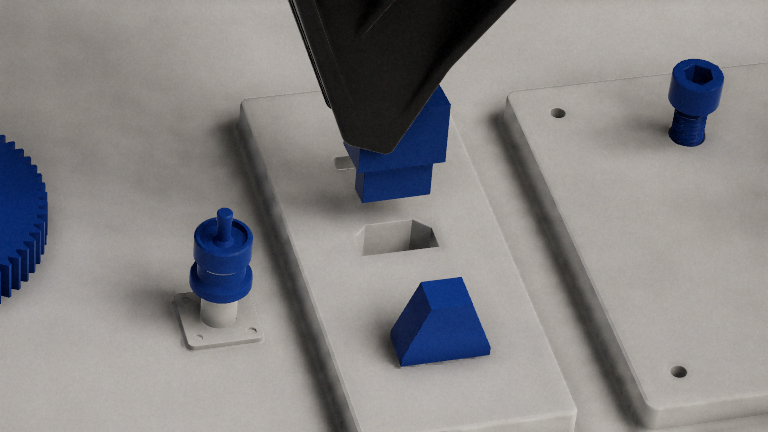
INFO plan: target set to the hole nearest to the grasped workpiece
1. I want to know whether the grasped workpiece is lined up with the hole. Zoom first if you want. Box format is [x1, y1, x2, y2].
[270, 90, 470, 290]
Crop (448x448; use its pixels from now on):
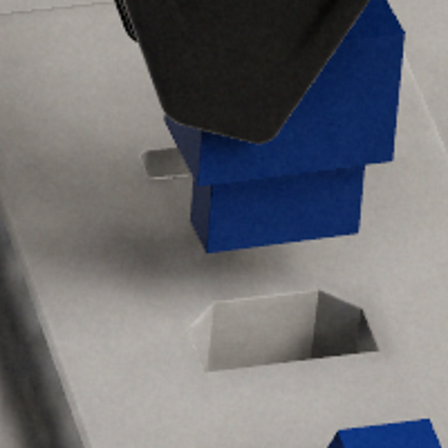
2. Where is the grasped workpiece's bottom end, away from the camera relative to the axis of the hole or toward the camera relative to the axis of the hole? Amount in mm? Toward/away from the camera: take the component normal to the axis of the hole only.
Away, 7 mm
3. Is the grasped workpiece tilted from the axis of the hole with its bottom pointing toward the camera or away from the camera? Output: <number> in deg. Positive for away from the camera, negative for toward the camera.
-6
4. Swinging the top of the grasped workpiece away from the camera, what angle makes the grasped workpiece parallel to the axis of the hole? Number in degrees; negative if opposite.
-6
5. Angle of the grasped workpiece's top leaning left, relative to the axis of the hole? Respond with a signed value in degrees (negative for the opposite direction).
1
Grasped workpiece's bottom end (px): (271,221)
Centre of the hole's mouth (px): (279,327)
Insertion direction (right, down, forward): [-0.08, 0.74, 0.67]
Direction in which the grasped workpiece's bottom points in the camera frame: [-0.07, 0.80, 0.59]
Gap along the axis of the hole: 8 mm
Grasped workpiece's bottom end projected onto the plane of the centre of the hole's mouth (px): (265,281)
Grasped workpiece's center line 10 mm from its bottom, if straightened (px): (279,148)
